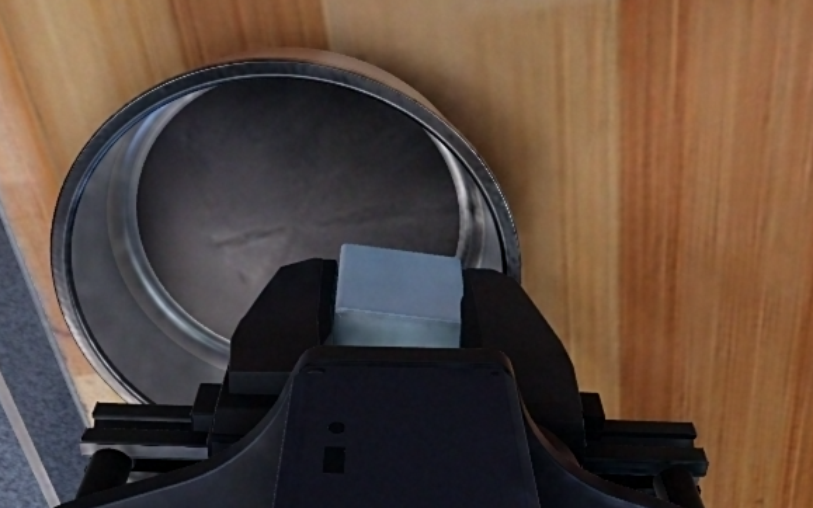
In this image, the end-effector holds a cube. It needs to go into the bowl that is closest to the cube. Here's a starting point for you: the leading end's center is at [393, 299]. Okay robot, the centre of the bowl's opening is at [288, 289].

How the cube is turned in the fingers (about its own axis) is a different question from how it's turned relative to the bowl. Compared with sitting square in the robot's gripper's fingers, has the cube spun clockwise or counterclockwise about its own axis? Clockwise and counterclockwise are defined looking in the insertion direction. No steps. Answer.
Clockwise
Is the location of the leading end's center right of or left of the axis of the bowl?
Right
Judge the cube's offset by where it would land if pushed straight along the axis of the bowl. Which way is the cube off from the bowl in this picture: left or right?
right
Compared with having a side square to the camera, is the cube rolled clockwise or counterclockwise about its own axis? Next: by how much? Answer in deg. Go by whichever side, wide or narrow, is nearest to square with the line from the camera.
Clockwise, 7 deg
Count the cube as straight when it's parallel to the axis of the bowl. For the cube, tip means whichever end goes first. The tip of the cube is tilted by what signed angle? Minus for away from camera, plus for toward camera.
+2°
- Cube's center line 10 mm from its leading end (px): [393, 328]
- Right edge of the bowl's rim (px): [501, 307]
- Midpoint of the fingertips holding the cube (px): [394, 311]
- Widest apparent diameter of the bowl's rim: 438 px
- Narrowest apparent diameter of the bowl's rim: 369 px
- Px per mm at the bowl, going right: 4.9
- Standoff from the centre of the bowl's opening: 2.1 mm
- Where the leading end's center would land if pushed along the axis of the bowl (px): [393, 294]
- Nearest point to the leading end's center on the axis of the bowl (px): [287, 294]
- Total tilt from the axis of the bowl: 2 deg
